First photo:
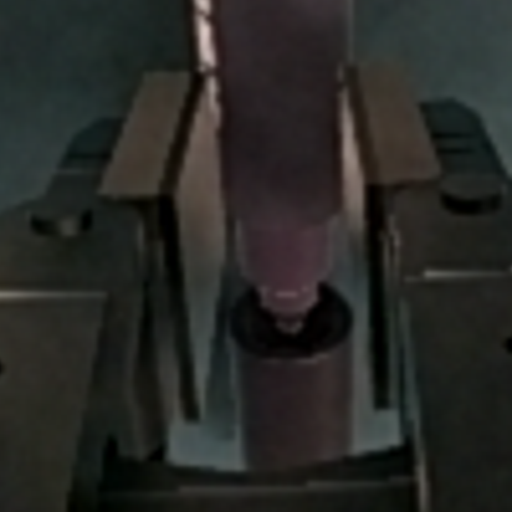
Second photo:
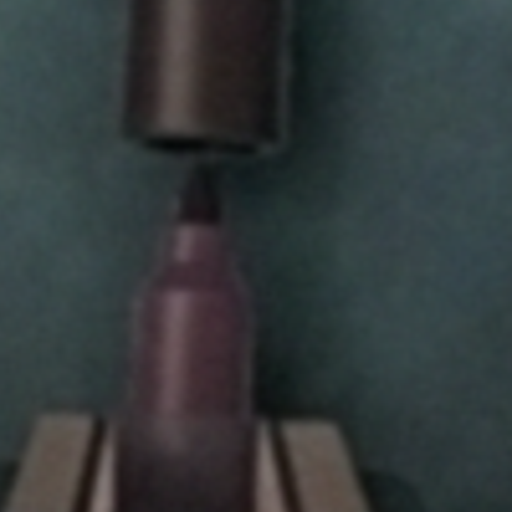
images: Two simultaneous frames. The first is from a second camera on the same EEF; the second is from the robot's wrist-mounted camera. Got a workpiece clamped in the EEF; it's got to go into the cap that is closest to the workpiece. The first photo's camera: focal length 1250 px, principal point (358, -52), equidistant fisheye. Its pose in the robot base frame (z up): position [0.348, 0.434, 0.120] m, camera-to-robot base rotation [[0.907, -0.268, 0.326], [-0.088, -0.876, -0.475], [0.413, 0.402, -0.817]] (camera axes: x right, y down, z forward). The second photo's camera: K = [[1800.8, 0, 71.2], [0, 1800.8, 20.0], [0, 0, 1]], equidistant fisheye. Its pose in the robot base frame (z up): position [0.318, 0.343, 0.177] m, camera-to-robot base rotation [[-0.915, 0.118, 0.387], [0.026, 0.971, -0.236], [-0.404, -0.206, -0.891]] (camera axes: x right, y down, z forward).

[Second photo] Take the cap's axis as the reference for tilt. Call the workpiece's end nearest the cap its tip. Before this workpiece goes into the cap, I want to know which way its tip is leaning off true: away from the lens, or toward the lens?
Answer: Away from the lens
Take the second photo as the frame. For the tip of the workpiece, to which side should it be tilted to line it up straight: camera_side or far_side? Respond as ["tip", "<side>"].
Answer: ["tip", "camera_side"]
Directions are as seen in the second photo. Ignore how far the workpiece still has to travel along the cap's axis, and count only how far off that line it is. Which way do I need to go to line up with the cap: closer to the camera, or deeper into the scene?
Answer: Deeper into the scene.
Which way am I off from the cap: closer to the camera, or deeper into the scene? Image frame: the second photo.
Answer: Closer to the camera.
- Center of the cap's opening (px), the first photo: (290, 316)
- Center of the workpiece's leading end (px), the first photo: (291, 329)
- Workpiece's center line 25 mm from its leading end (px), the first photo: (283, 190)
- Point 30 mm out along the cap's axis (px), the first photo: (282, 140)
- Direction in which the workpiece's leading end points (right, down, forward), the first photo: [0.00, 0.86, 0.51]
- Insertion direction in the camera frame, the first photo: [0.00, 0.90, 0.44]
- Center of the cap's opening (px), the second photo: (200, 146)
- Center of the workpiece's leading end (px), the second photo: (200, 166)
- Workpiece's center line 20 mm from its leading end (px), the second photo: (191, 361)
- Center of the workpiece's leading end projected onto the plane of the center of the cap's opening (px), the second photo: (201, 139)
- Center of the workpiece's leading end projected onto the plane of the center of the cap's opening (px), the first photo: (291, 344)
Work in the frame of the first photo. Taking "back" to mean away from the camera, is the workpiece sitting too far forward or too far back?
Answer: too far forward
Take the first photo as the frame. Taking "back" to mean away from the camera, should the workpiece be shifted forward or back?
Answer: back
